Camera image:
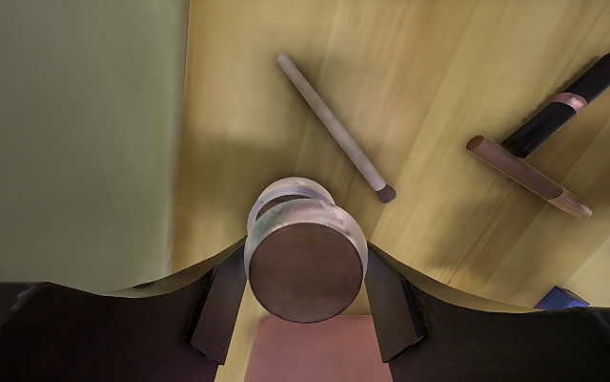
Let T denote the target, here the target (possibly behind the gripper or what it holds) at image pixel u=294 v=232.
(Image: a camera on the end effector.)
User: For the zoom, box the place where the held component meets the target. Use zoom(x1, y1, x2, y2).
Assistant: zoom(190, 130, 390, 330)
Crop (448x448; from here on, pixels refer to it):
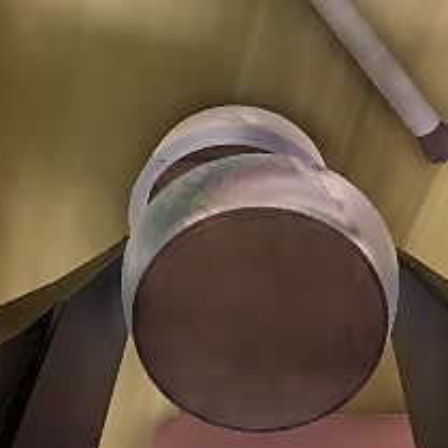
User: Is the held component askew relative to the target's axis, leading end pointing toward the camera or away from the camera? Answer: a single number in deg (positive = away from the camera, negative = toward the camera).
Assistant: 7
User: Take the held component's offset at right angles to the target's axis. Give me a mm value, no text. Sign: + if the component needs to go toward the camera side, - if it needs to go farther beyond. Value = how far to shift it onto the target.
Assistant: -5.9
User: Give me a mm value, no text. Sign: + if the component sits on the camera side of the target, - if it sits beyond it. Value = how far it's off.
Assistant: 5.9
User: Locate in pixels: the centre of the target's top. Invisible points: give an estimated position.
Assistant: [233, 229]
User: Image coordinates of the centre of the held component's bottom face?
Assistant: [259, 286]
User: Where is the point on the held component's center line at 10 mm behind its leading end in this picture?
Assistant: [259, 308]
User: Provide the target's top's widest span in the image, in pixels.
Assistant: 194 px
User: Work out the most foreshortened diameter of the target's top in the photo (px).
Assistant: 167 px
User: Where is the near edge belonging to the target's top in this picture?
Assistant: [238, 138]
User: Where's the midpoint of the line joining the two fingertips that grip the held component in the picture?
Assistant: [260, 240]
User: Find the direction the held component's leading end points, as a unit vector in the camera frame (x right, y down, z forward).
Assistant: [0.00, -0.23, 0.97]
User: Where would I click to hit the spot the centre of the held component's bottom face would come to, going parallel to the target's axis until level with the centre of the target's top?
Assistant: [260, 216]
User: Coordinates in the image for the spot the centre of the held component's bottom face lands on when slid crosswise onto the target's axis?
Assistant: [225, 301]
